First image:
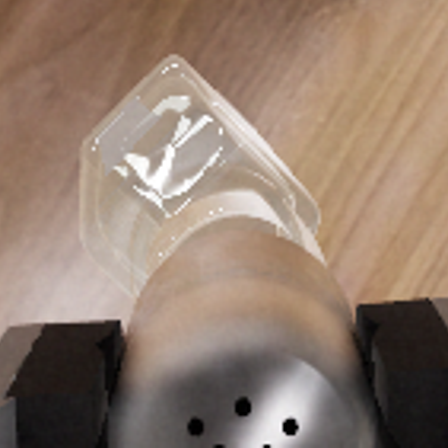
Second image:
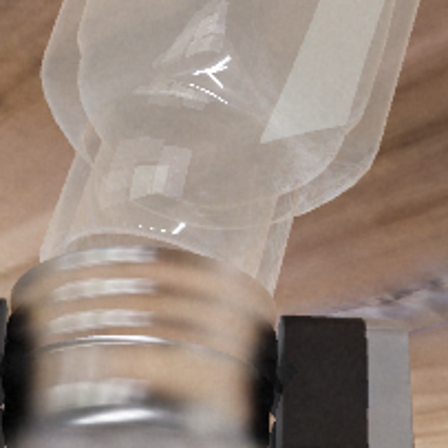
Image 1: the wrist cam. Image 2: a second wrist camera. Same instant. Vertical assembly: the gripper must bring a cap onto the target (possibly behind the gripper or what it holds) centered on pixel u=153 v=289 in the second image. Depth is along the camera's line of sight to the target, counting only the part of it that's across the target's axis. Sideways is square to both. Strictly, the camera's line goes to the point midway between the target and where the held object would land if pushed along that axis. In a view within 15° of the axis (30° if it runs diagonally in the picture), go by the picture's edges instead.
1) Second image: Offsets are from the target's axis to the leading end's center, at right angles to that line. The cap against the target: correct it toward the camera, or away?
away

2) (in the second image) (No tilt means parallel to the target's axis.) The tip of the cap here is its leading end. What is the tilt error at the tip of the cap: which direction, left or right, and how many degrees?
Left, 12°

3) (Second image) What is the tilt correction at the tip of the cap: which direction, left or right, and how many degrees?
Right, 12°

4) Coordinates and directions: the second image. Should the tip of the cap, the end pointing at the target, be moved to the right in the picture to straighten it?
Yes
